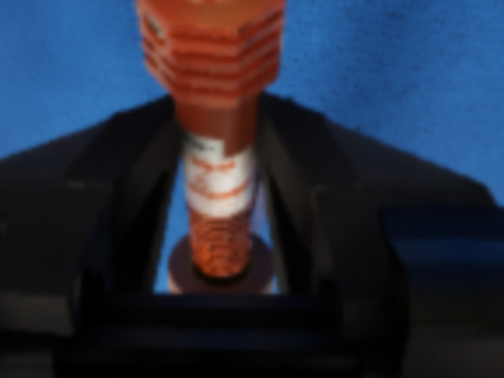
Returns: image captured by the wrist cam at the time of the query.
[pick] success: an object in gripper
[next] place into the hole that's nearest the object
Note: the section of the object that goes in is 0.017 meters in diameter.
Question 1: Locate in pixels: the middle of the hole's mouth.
(221, 262)

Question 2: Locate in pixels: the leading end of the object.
(221, 251)

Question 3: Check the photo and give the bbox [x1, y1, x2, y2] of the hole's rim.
[190, 239, 252, 286]

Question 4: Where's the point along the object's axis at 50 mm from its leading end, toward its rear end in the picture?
(218, 162)

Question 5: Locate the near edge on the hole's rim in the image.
(221, 286)

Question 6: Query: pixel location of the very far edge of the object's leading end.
(221, 225)

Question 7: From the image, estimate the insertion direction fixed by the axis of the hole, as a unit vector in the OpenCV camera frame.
[0.02, 0.76, 0.65]

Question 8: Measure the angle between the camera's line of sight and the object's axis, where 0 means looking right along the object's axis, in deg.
25°

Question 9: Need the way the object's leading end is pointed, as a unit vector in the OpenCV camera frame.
[0.03, 0.53, 0.85]

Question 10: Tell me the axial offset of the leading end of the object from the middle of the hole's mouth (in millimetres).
4.3 mm

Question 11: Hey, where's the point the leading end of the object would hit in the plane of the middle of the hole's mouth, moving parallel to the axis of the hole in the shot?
(221, 260)

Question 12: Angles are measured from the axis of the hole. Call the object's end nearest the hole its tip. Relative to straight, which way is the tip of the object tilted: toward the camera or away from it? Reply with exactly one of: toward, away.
away
